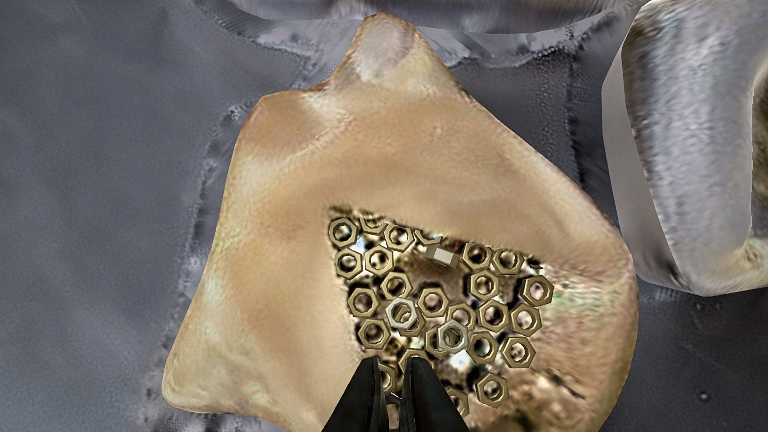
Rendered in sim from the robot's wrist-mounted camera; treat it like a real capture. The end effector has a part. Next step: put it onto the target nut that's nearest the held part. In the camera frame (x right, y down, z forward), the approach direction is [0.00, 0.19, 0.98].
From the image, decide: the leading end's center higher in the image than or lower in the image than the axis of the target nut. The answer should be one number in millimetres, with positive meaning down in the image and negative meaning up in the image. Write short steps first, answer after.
Leading end at (391, 415), target nut at (415, 365)
Gap along the axis ≈ 21.7 mm
Pushed straight on, it lands at (390, 396)
Its miss has a component of 31.2 px down in the image
Scale that way ≈ 4.01 px/mm
Offset = 31.2 / 4.01 = 7.8 mm
Answer: 7.8
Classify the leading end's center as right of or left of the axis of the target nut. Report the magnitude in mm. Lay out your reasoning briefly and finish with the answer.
Leading end at (391, 415), target nut at (415, 365)
Gap along the axis ≈ 21.7 mm
Pushed straight on, it lands at (390, 396)
Its miss has a component of 25.6 px left
Scale that way ≈ 3.82 px/mm
Offset = 25.6 / 3.82 = 6.7 mm
Answer: left, 6.7 mm
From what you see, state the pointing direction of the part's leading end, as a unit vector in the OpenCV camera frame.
[0.02, 0.32, 0.95]
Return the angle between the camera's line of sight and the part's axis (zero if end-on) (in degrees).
5°
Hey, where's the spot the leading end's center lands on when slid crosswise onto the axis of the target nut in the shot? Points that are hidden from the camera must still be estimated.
(422, 377)
